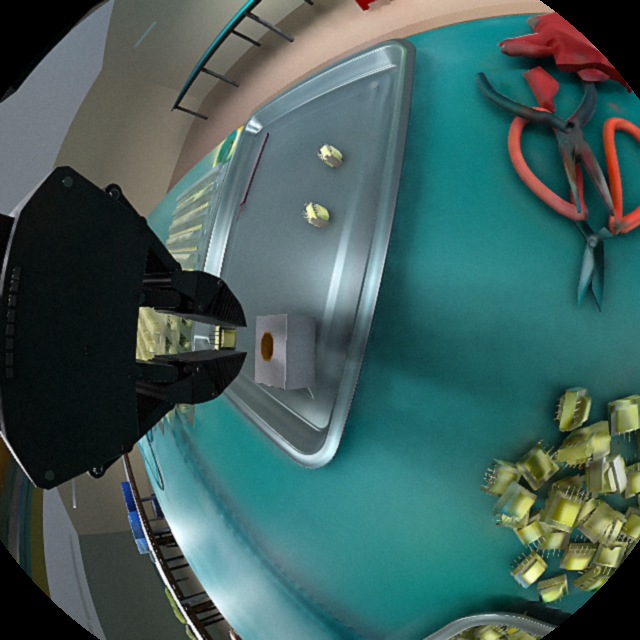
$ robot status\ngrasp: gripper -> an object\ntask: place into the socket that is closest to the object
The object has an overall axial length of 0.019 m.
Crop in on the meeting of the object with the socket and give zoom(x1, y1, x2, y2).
zoom(180, 290, 290, 400)
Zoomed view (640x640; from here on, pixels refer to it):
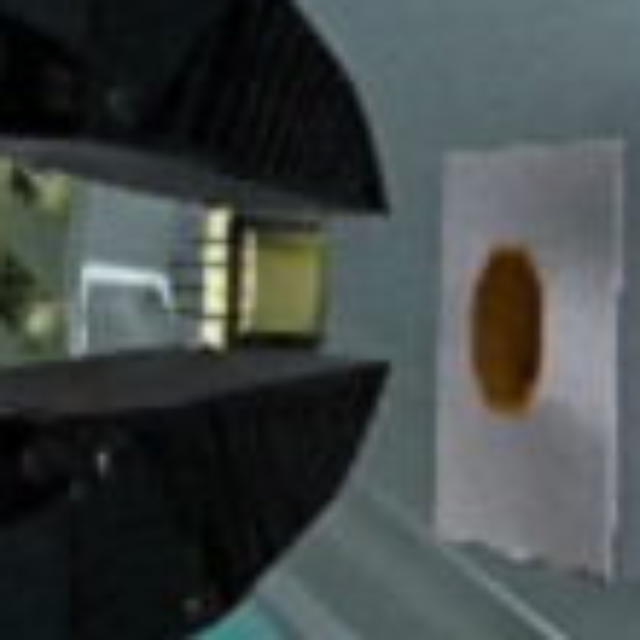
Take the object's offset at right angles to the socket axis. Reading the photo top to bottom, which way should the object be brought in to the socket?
Toward the bottom
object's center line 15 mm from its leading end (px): (211, 278)
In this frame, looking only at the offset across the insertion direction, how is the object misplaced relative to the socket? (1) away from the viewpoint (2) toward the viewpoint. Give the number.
1
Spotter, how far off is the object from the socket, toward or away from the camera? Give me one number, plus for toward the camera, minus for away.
-14.6 mm
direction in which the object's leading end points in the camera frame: [0.68, 0.08, 0.72]
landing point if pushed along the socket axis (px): (446, 288)
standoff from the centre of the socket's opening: 20.1 mm
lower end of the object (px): (315, 283)
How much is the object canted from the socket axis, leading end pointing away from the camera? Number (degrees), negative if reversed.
+1
